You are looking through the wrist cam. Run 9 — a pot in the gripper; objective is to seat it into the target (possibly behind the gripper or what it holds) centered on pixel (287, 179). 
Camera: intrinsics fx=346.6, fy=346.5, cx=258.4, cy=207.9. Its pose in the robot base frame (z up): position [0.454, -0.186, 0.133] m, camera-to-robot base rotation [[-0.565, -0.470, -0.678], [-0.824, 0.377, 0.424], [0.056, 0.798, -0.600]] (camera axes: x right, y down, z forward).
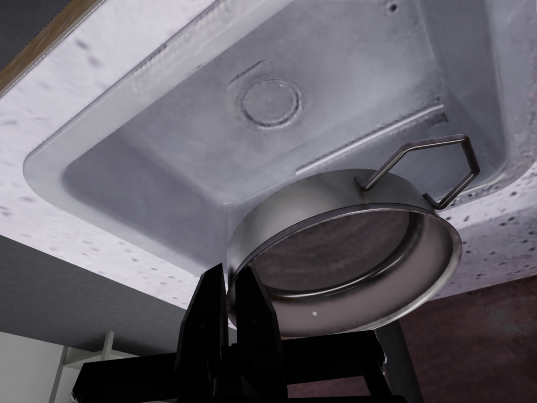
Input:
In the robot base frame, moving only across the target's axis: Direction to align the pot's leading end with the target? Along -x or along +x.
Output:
+x
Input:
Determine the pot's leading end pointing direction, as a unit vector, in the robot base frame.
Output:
[-0.06, 0.16, -0.99]
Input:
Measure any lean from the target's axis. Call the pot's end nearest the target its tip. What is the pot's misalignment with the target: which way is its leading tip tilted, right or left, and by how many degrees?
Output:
Left, 7 degrees
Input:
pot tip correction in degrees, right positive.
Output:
7
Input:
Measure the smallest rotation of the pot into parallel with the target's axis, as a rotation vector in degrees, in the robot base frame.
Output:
[-9, -3, 0]
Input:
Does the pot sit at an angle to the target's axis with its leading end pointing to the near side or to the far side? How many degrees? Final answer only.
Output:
7° to the far side
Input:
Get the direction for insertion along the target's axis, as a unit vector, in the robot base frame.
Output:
[0.00, 0.00, -1.00]
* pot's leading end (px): [324, 242]
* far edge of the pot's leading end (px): [331, 290]
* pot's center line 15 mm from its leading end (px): [333, 267]
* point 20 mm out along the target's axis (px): [291, 207]
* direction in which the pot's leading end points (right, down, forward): [-0.15, -0.70, 0.70]
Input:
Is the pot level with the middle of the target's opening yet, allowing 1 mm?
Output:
no
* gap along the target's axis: 43.7 mm
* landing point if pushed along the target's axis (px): [311, 175]
